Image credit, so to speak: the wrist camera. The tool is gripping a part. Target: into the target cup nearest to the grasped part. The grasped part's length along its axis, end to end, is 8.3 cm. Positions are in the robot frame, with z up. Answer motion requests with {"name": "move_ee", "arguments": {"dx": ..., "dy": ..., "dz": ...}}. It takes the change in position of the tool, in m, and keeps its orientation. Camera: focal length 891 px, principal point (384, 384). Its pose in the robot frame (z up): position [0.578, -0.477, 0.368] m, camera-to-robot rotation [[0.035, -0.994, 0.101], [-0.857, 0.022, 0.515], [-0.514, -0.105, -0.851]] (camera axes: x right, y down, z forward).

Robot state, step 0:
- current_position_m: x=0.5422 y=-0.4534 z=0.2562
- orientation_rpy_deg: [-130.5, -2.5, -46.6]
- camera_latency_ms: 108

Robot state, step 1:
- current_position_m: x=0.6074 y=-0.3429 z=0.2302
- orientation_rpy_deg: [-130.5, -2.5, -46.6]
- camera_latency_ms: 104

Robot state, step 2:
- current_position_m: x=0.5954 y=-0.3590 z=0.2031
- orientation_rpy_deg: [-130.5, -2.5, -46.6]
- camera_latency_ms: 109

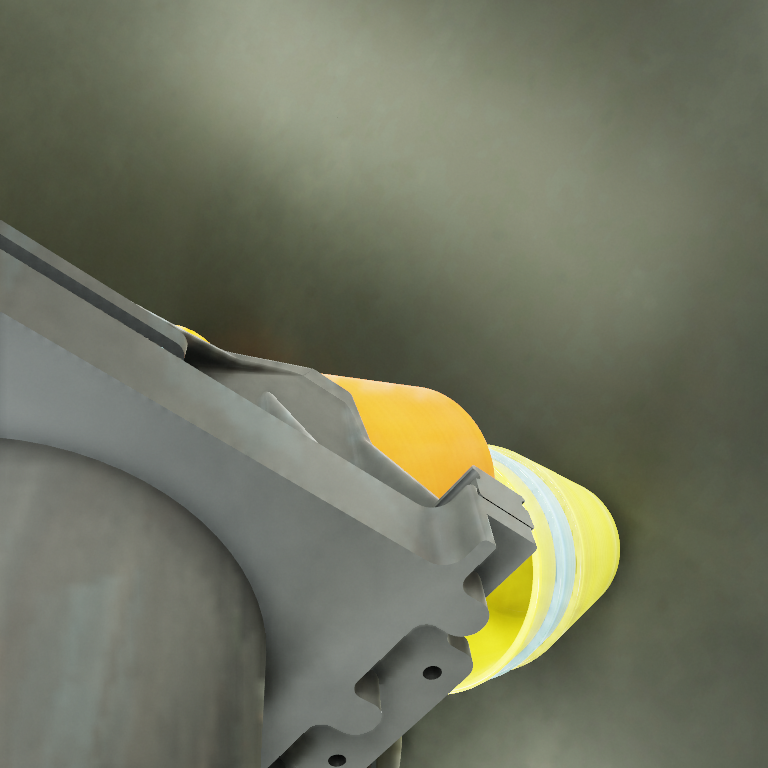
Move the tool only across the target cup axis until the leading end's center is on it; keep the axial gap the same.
{"name": "move_ee", "arguments": {"dx": -0.0276, "dy": 0.0012, "dz": 0.0000}}
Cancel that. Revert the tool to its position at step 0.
{"name": "move_ee", "arguments": {"dx": -0.0532, "dy": -0.0944, "dz": 0.0531}}
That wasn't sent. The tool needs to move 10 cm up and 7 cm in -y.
{"name": "move_ee", "arguments": {"dx": 0.0000, "dy": -0.0700, "dz": 0.1000}}
